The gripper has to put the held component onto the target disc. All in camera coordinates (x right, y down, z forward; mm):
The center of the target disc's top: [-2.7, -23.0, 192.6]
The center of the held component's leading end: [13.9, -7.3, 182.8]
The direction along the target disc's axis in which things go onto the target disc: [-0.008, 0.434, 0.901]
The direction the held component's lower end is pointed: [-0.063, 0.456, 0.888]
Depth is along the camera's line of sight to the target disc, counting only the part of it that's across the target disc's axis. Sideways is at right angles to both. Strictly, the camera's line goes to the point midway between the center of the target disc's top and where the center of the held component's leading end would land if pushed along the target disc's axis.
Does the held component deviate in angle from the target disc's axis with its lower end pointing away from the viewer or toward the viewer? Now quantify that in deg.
Toward, 2 degrees

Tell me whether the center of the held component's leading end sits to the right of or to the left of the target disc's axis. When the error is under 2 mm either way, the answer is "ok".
Right

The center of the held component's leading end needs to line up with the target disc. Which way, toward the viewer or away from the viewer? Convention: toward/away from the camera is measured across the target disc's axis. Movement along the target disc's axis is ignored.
Away

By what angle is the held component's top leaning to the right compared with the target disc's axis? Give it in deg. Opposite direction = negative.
3
